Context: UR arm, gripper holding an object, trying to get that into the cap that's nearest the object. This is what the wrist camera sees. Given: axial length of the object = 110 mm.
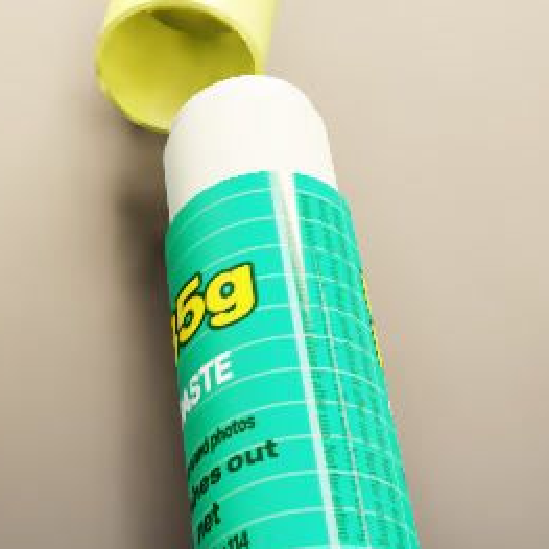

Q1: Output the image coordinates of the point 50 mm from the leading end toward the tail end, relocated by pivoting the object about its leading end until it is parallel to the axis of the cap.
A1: (193, 361)

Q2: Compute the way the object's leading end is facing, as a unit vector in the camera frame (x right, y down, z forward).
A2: [-0.01, -0.84, 0.54]

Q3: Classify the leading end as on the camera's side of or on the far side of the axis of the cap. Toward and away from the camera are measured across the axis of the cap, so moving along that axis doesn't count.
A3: camera's side

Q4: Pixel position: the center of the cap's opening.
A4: (177, 71)

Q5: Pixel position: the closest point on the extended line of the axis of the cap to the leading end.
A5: (163, 127)

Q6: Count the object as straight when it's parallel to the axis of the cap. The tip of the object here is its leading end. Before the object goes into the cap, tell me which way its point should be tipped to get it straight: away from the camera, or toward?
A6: Toward

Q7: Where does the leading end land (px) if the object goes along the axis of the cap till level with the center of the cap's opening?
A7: (253, 75)

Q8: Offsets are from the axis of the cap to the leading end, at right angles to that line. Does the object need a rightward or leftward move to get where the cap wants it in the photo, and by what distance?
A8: Leftward, 13 mm

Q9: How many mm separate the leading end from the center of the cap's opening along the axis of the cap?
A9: 14 mm

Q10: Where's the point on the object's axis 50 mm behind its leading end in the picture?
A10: (276, 364)

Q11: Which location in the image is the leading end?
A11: (241, 132)

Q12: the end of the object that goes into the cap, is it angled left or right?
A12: left

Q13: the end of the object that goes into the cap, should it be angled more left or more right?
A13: right
